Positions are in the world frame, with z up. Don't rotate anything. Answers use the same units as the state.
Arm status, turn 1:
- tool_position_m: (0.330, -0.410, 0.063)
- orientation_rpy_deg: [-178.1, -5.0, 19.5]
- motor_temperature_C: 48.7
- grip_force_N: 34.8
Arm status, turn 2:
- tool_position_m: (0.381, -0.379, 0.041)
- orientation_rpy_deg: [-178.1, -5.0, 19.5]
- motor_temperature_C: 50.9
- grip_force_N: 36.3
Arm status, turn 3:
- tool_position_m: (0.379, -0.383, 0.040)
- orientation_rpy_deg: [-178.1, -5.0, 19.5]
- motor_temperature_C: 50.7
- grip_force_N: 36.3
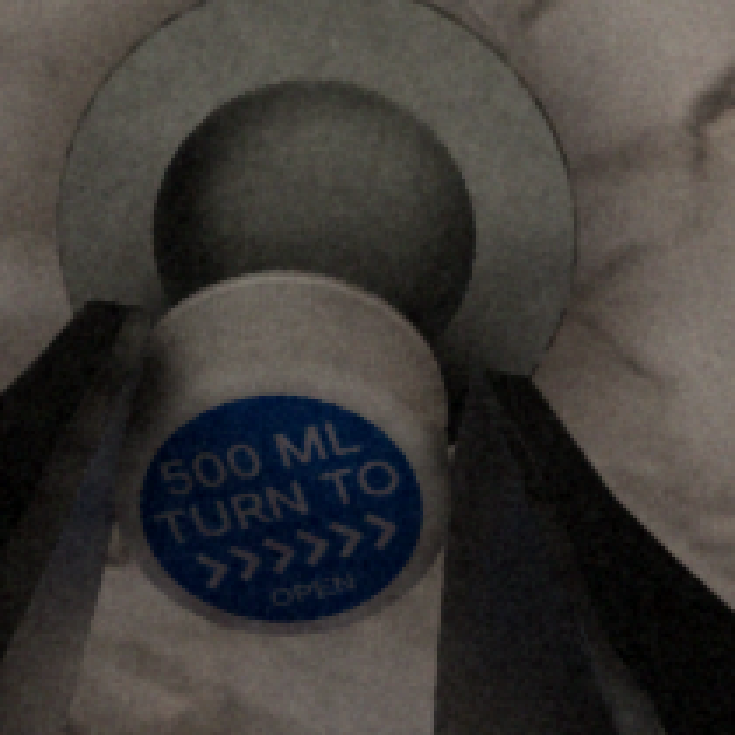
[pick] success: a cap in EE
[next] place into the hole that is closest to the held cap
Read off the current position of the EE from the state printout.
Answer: (0.379, -0.383, 0.040)

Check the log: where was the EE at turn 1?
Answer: (0.330, -0.410, 0.063)
